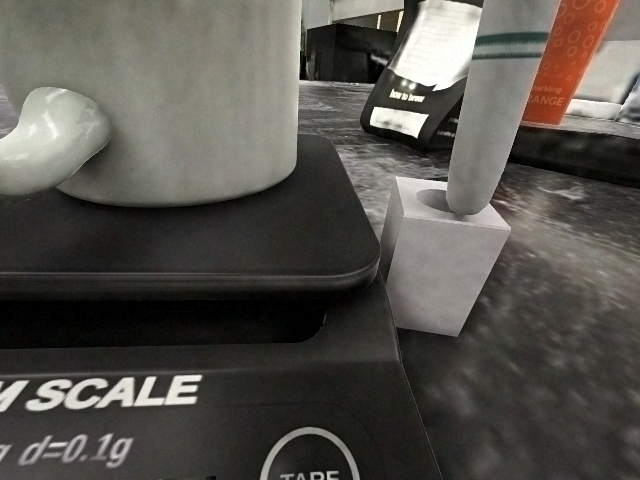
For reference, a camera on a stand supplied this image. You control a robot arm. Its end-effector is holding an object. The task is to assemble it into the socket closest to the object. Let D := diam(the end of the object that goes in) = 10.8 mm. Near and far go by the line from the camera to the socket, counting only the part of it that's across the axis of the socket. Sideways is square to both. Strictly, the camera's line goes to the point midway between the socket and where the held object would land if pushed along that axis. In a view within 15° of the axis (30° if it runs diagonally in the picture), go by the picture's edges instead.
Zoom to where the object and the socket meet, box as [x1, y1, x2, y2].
[320, 50, 640, 370]
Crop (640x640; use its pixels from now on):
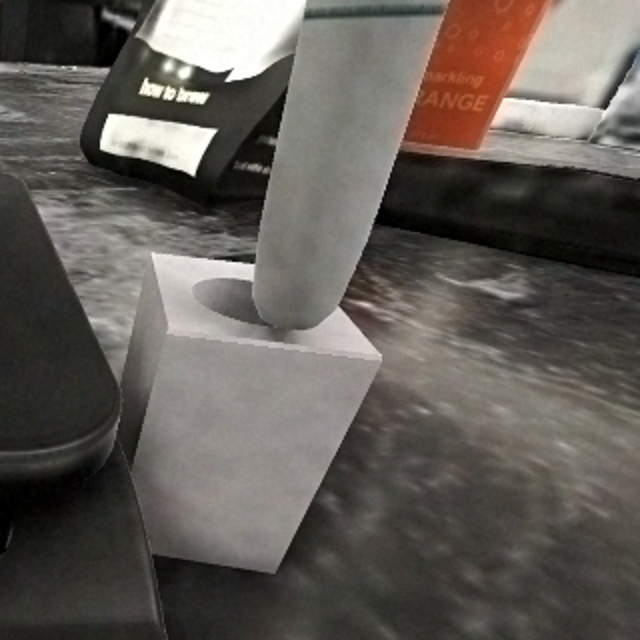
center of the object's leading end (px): (287, 322)
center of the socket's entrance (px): (250, 300)
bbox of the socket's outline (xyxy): [191, 278, 312, 326]
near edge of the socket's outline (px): (241, 321)
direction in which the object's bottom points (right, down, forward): [0.02, 0.85, 0.52]
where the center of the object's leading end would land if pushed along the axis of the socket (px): (284, 330)
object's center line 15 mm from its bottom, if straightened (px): (337, 190)
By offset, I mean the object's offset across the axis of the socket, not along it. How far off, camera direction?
6.9 mm too close to the camera.
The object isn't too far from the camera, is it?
No, it isn't.
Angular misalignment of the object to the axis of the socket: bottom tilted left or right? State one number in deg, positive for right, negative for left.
5
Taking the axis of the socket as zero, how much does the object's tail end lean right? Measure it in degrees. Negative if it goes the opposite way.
-5
